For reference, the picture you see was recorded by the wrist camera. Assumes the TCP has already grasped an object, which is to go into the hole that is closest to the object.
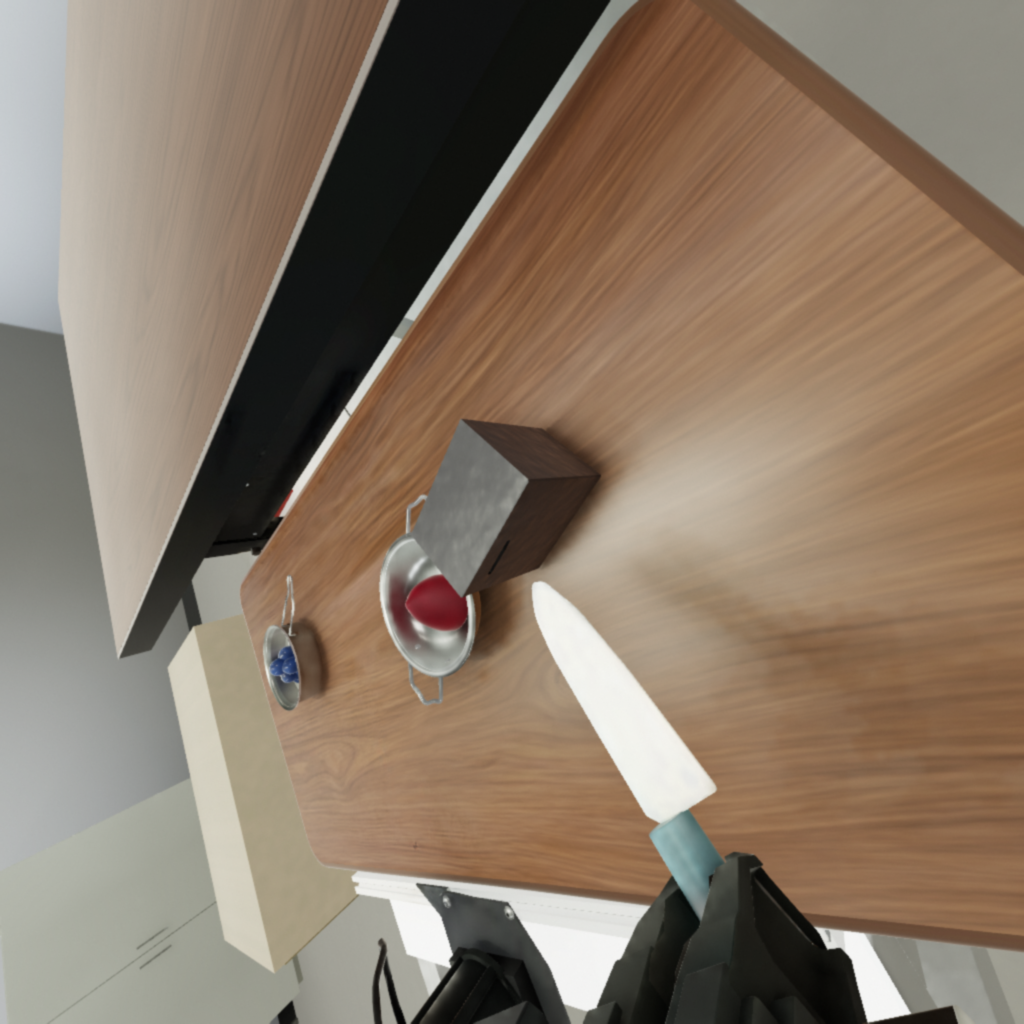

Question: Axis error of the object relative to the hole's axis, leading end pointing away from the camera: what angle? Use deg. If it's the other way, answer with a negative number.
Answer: +13
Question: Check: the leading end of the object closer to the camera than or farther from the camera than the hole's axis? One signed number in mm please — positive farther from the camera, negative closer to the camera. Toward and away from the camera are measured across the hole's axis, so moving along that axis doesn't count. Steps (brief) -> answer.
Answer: Leading end at (533, 583), hole at (498, 557)
Gap along the axis ≈ 25.3 mm
Pushed straight in, it lands at (495, 542)
Its miss has a component of 13.2 px closer to the camera
Scale that way ≈ 0.86 px/mm
Offset = 13.2 / 0.86 = 15.3 mm
Answer: -15.3
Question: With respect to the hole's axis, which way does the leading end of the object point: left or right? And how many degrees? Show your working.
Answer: Leading end at (533, 583)
50 mm back along its center line: (606, 697)
If it were straight, that would be at (627, 683)
The difference has a component of 24.6 px left
At about 2.94 px/mm, that's 24.6 / 2.94 = 8.4 mm
Its back end leans asin(8.4 / 50) = 10° that way, so its leading end points right
Answer: Right, 10°
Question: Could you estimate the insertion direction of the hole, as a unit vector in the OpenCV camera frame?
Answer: [-0.64, -0.63, 0.44]
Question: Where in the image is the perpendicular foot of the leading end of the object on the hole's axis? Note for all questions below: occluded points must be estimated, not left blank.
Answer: (534, 596)
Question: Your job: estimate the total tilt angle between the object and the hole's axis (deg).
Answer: 16°
